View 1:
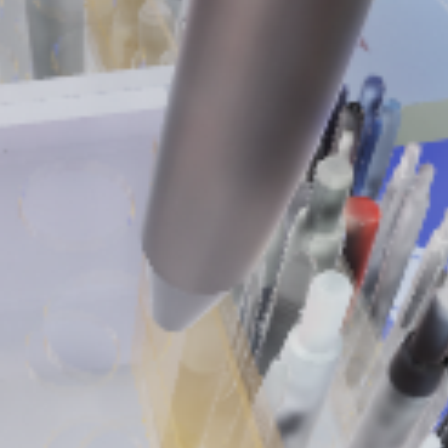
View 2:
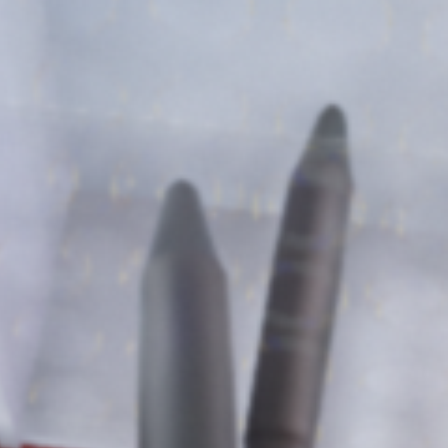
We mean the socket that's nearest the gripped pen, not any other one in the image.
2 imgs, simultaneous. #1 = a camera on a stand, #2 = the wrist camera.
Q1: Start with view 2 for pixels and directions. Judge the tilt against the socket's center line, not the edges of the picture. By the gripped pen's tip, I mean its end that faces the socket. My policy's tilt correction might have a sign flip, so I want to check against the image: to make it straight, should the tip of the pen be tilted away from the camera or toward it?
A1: The tip should be tilted toward the camera.

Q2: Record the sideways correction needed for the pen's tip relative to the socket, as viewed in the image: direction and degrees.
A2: Right, 10°

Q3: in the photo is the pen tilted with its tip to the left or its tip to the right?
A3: left

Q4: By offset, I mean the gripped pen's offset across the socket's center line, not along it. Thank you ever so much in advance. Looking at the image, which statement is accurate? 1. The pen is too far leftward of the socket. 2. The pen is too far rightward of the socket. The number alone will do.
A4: 2

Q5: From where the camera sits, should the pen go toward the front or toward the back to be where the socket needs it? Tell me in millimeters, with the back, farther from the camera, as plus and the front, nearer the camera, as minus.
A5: +5.7 mm
